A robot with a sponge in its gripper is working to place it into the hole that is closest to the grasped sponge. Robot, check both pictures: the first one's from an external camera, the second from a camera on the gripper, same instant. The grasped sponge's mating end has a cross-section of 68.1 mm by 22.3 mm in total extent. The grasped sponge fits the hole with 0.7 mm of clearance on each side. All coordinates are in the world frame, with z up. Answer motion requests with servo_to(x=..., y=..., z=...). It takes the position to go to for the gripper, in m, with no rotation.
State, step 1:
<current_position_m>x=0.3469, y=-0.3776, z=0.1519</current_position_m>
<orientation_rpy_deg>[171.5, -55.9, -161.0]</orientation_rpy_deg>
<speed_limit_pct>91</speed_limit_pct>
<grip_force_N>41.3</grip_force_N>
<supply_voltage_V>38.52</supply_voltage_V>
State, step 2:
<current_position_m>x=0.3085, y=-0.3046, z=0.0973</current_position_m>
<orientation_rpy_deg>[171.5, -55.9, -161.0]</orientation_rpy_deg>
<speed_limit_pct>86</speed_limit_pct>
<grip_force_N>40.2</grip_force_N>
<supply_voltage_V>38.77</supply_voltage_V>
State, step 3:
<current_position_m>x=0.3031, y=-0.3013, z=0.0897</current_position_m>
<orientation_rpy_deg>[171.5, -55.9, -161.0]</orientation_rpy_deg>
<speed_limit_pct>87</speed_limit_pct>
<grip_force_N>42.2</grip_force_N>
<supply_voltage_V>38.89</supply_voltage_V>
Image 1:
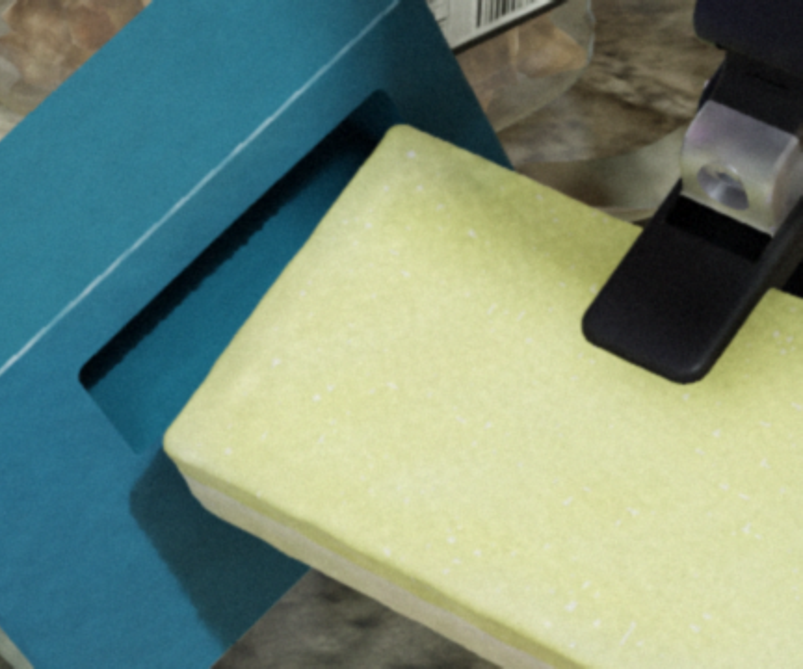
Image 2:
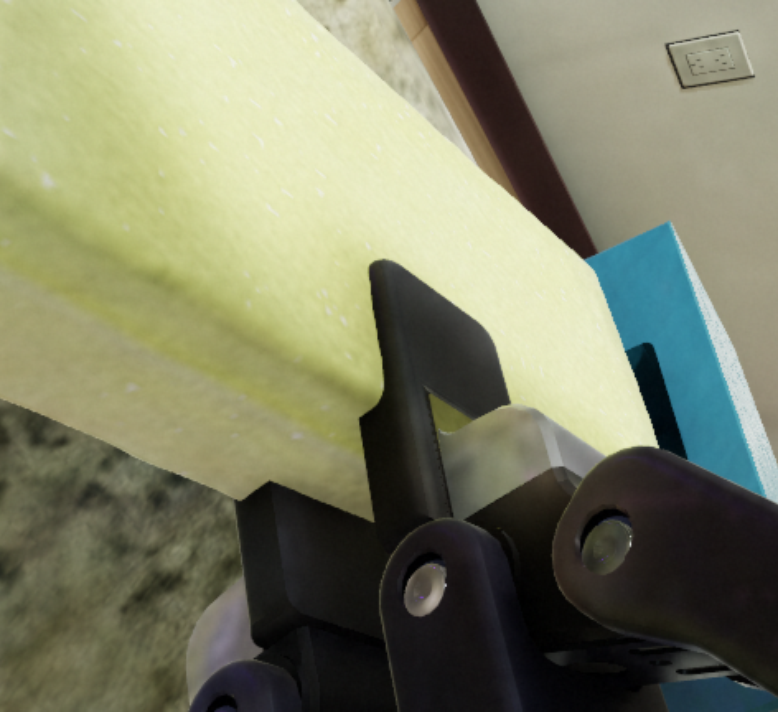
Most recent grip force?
42.2 N
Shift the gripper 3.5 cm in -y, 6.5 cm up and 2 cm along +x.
servo_to(x=0.3231, y=-0.3363, z=0.1547)
